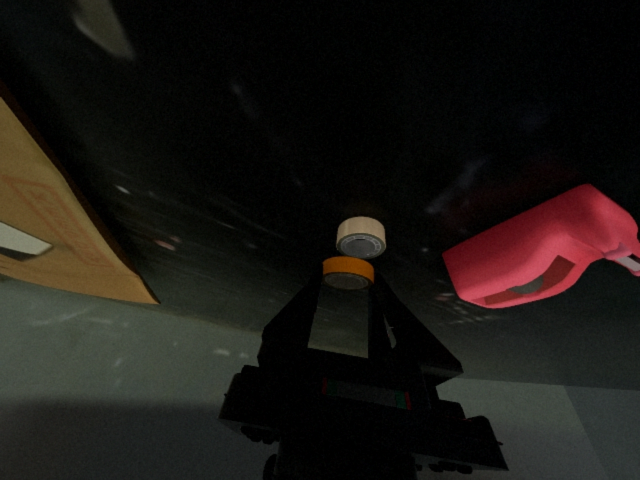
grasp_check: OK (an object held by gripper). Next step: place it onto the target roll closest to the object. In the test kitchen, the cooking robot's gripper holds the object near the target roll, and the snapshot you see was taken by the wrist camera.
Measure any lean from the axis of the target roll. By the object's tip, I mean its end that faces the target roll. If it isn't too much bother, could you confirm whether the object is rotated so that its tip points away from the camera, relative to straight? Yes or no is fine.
No
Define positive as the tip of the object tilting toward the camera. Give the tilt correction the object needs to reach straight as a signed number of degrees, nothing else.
-5
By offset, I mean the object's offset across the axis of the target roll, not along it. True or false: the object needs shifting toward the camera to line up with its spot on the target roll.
True
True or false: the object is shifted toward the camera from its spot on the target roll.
False
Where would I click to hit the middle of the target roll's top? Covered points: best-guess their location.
(360, 247)
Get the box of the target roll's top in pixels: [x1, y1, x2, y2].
[336, 232, 385, 259]
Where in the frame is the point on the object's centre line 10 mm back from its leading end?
(346, 279)
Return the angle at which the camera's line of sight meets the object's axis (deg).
66
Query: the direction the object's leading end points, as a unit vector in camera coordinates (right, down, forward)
[0.14, -0.85, 0.51]
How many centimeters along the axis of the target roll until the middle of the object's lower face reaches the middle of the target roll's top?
1.96 cm
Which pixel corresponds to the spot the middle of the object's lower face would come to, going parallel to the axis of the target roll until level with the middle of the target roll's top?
(348, 248)
